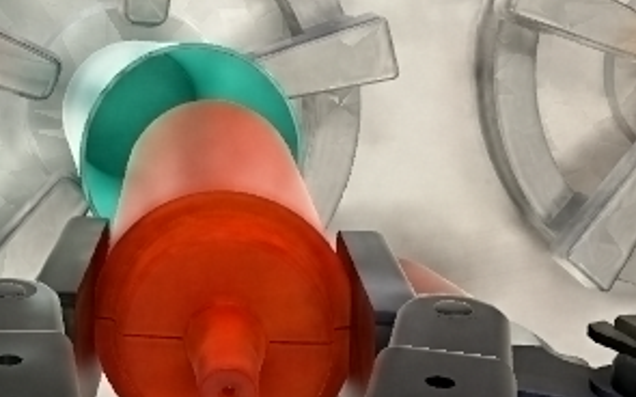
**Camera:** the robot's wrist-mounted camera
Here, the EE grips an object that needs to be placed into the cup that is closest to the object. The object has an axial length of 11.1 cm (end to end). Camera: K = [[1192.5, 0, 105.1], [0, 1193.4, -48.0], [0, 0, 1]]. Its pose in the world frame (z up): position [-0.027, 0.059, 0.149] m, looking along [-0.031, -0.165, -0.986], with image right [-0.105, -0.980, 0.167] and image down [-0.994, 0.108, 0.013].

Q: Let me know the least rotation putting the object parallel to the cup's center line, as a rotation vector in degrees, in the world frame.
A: [14, -1, 0]

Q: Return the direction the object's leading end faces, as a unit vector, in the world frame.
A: [-0.02, -0.23, -0.97]

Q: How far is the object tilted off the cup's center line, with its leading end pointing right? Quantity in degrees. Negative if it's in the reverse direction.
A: 14

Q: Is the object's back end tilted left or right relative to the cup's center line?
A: left

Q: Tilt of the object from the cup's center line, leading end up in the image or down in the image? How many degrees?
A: 1° up

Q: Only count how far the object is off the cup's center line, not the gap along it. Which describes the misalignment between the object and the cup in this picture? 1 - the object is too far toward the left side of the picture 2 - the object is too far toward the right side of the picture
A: 2

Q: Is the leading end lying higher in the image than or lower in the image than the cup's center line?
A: lower

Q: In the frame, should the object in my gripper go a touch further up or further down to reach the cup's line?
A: up

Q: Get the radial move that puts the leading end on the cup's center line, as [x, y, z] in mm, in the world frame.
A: [3.7, 0.8, 0.0]

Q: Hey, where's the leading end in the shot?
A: x=210, y=184

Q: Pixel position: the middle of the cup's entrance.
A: x=193, y=157

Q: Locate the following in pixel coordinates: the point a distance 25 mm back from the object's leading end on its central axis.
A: x=213, y=214

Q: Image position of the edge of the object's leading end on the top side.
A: x=211, y=98

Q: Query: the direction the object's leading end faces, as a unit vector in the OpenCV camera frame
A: [0.07, -0.02, 1.00]

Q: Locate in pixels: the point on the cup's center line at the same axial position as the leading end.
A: x=205, y=167

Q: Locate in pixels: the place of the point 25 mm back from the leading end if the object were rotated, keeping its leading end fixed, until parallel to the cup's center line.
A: x=245, y=212

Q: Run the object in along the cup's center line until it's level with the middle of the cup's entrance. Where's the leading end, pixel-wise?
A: x=198, y=174

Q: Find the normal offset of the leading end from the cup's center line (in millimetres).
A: 4
